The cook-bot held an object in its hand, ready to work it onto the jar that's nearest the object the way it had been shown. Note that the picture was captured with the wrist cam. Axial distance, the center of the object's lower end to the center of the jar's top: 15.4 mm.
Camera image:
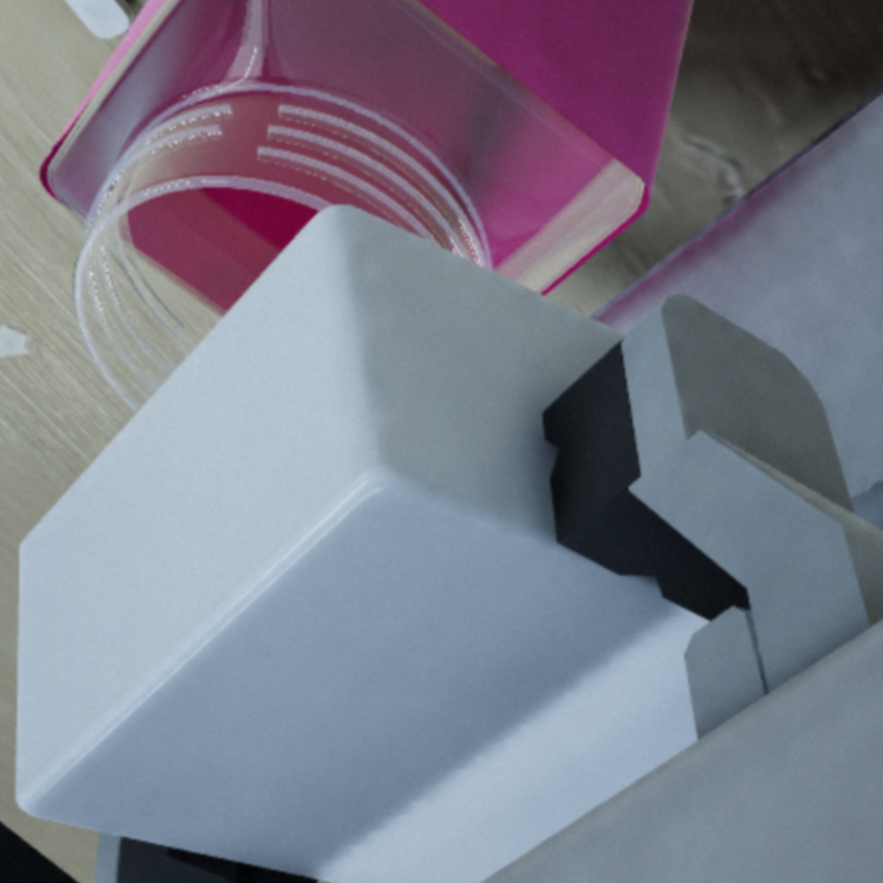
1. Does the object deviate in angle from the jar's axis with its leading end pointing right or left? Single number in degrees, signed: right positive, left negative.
-22
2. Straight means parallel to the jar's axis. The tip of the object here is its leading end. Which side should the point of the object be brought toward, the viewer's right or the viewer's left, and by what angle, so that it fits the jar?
The viewer's right, 22°
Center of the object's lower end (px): (392, 479)
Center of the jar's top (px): (260, 344)
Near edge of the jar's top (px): (309, 193)
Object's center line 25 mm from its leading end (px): (429, 694)
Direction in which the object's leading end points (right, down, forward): [-0.11, -0.76, 0.64]
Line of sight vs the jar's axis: 45 degrees
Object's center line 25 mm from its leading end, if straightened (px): (327, 674)
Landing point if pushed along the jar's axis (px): (425, 378)
